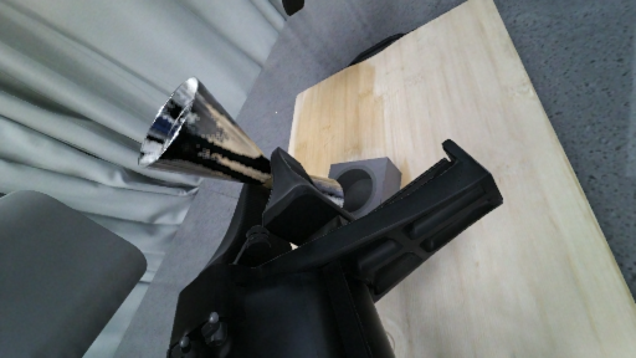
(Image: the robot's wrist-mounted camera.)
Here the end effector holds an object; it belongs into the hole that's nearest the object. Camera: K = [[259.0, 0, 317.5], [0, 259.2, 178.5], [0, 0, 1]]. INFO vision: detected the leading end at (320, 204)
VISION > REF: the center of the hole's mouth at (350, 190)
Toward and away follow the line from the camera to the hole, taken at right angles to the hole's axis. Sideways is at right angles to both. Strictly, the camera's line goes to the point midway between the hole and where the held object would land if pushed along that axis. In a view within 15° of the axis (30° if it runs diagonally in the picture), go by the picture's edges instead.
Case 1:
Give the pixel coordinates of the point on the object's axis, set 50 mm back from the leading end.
(271, 177)
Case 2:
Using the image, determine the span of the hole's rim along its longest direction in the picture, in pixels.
48 px
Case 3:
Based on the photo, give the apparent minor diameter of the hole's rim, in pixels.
37 px
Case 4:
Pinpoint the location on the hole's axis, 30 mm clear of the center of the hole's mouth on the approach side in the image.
(332, 175)
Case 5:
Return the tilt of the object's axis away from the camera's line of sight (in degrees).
43.3°
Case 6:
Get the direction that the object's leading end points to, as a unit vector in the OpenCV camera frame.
[0.61, 0.39, 0.69]
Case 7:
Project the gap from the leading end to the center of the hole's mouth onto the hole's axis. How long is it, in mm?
40 mm
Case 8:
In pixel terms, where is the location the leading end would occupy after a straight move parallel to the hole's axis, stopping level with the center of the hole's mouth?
(347, 220)
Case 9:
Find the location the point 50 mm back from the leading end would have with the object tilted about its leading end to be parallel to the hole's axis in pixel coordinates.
(272, 175)
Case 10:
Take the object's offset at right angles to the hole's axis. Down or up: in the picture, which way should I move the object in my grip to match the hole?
up
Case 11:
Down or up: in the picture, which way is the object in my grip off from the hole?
down
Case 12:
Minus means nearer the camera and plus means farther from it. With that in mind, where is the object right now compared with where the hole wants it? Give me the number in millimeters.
-16 mm
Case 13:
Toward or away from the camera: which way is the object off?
Toward the camera
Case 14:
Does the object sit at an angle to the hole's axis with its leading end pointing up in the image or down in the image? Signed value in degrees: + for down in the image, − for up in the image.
-1.7
